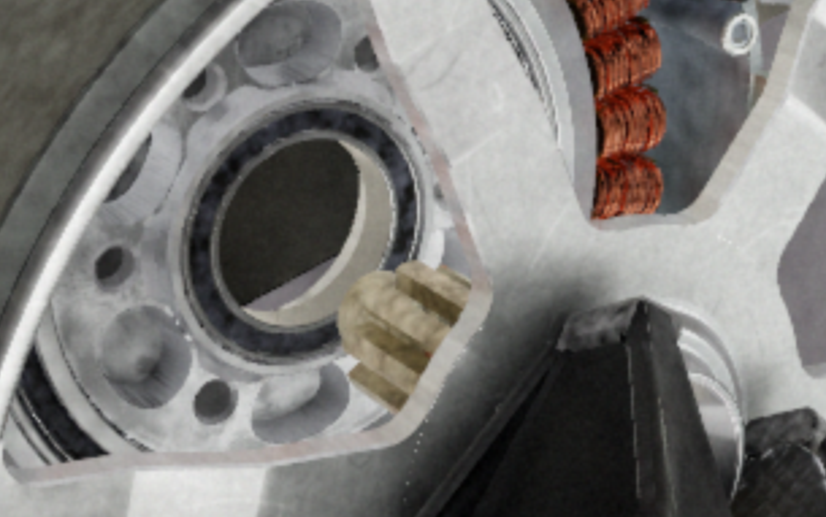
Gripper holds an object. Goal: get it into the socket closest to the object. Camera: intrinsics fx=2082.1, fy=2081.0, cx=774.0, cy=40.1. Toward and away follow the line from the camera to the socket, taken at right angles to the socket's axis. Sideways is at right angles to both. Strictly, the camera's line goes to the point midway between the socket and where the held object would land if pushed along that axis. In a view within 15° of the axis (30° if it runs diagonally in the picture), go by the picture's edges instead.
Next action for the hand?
Move the object 2.6 mm up in the image and 1.6 mm away from the camera. Then push it straight in.

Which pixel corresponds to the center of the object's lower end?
[374, 310]

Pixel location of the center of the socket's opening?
[308, 233]

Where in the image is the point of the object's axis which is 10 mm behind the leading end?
[450, 358]

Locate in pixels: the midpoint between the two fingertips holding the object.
[712, 372]

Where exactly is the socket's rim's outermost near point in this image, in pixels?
[235, 192]

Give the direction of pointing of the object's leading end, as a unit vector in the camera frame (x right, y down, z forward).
[-0.66, -0.24, 0.71]

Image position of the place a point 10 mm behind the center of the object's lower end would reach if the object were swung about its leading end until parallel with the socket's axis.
[452, 355]

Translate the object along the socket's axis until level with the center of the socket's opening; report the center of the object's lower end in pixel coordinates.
[275, 254]
